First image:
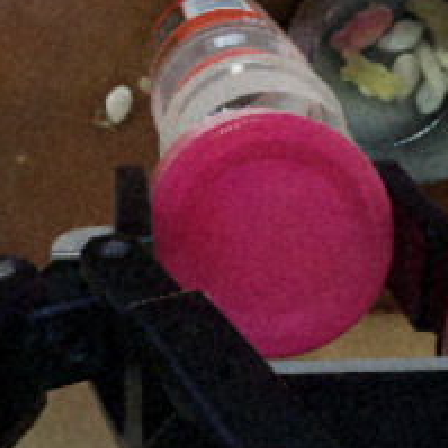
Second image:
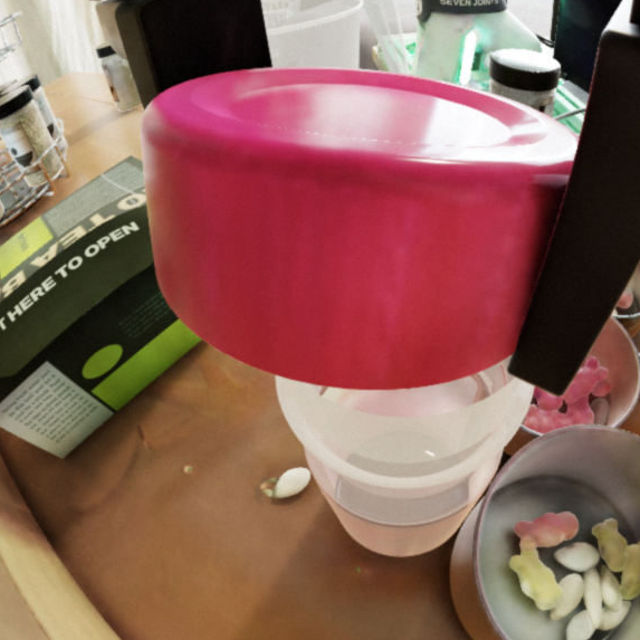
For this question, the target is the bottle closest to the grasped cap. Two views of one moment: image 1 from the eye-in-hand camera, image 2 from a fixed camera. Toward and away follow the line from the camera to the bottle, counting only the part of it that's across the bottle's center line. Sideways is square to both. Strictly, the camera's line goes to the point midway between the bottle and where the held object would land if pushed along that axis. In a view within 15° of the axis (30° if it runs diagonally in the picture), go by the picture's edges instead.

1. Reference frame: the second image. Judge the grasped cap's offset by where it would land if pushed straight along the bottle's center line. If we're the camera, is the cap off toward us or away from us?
toward us
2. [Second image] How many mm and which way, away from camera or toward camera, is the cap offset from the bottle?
2 mm toward the camera.
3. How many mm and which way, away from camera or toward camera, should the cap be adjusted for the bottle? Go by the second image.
2 mm away from the camera.
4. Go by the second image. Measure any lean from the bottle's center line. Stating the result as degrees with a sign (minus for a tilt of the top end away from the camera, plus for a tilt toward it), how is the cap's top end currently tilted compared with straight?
-13°
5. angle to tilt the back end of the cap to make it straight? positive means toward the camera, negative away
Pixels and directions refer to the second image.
+13°
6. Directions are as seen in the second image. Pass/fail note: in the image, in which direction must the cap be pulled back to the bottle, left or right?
Right
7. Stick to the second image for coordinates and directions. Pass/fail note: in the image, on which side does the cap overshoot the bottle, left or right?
Left
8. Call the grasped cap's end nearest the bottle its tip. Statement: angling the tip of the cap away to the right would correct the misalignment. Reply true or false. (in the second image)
true
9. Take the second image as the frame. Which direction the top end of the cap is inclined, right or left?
It is inclined to the right.
